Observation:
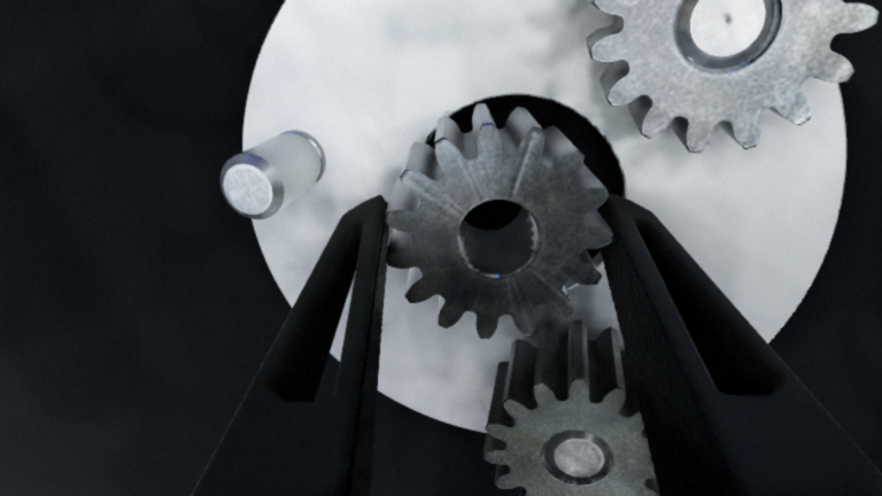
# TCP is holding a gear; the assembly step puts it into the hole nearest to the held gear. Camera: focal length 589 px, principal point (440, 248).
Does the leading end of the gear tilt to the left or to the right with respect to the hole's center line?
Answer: Left
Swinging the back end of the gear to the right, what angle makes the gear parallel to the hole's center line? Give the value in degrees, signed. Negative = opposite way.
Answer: -9
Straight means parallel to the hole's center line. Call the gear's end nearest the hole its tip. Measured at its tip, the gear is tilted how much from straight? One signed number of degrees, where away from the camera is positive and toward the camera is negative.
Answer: +5°
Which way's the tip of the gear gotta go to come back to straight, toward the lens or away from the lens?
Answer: Toward
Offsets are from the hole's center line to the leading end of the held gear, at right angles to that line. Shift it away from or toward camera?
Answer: Away
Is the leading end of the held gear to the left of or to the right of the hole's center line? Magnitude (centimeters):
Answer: Left, 0.56 cm
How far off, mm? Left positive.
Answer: 5.6 mm
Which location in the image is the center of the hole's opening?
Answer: (513, 204)
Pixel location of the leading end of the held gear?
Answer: (489, 198)
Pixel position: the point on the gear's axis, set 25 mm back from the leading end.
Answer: (497, 236)
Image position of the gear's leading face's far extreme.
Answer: (464, 281)
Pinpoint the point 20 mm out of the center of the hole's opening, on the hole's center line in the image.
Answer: (504, 236)
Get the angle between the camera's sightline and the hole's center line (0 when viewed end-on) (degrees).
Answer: 19°
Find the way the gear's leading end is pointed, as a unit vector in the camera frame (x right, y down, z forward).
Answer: [0.02, -0.36, 0.93]
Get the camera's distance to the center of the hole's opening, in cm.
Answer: 13.9 cm
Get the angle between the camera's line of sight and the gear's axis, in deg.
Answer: 17°
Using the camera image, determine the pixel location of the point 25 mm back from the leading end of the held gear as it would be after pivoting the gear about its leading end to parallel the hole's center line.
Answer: (473, 240)
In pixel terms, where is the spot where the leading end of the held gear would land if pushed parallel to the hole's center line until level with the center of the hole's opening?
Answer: (492, 191)
